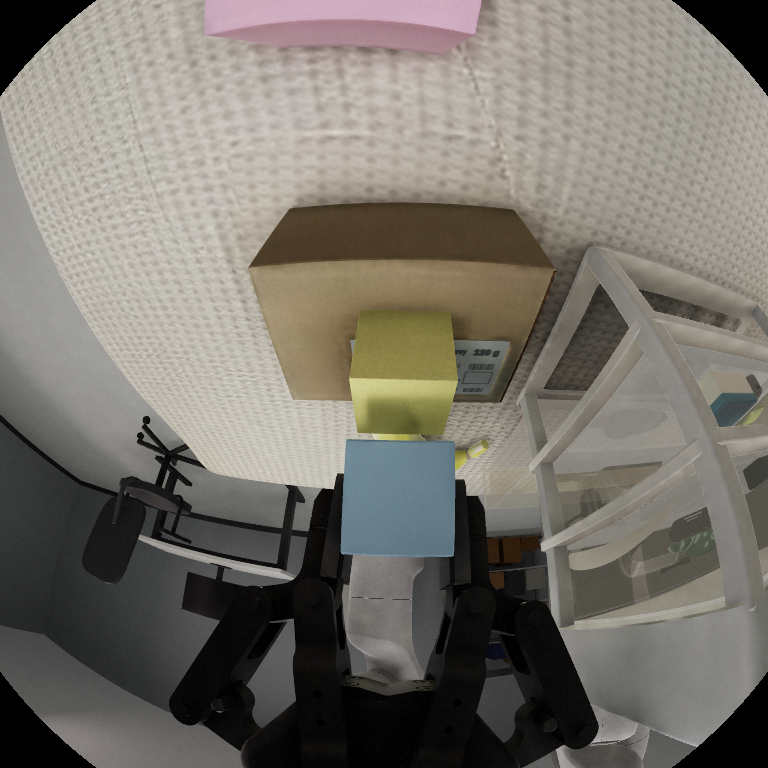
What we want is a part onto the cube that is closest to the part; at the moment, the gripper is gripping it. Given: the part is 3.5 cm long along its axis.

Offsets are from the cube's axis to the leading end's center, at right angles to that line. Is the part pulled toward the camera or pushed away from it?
pushed

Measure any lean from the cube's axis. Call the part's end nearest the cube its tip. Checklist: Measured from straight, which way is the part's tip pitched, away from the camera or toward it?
The tip is pitched 18.6° toward the camera.
